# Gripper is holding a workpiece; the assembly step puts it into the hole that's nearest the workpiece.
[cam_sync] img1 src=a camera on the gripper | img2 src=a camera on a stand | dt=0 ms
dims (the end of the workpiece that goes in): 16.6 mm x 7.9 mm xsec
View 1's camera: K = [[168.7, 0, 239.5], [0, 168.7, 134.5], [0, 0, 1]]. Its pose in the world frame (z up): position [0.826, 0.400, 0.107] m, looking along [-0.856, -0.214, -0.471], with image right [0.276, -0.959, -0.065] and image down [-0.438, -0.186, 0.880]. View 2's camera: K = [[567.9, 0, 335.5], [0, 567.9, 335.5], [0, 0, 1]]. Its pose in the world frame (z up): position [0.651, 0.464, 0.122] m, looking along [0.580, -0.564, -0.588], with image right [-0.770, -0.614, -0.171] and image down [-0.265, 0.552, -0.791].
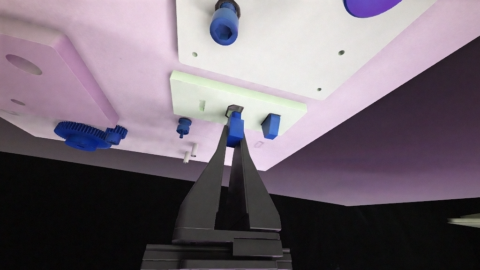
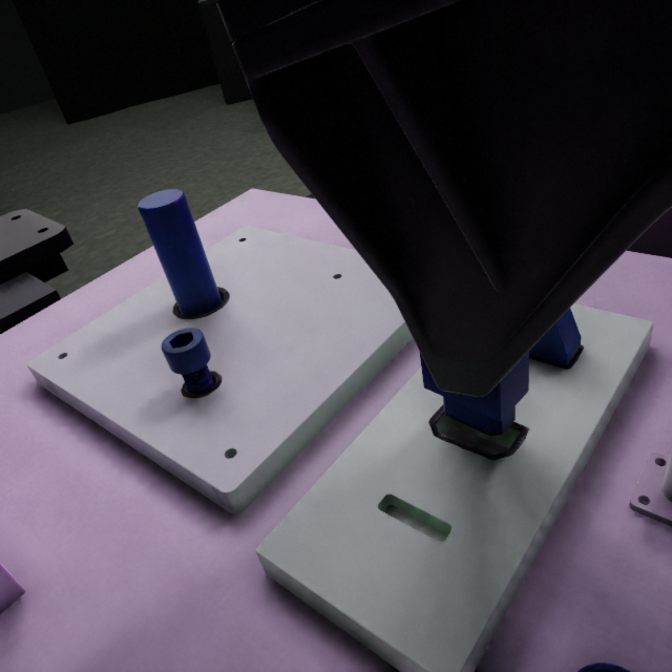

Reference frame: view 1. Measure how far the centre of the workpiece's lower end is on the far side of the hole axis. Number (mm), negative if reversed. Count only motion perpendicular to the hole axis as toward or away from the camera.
0.3

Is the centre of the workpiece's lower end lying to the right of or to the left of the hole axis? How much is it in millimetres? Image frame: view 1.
0.6 mm right

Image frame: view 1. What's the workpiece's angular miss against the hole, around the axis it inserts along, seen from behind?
6 degrees clockwise

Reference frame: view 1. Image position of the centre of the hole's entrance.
[233, 112]

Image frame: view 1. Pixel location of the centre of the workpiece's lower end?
[233, 116]

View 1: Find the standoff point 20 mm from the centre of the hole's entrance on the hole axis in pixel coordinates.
[231, 131]

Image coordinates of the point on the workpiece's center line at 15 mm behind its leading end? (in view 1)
[232, 130]

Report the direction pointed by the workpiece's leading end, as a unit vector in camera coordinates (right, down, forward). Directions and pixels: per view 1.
[0.04, -0.87, 0.49]

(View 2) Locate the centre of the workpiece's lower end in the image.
[476, 415]

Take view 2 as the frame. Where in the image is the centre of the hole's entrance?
[475, 429]

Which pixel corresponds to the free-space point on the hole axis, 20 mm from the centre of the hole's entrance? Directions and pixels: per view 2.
[472, 368]

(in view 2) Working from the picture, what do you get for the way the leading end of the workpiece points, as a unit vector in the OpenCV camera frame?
[0.18, 0.80, 0.57]

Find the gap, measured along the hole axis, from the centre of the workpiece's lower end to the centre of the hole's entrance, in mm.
4.3

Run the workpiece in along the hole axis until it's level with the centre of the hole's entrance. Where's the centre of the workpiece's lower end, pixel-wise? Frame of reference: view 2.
[476, 427]

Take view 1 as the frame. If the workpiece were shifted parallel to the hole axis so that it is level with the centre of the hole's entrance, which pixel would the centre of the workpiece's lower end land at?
[234, 112]

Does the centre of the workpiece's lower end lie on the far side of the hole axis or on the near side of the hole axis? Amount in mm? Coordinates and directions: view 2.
0.5 mm to the far side
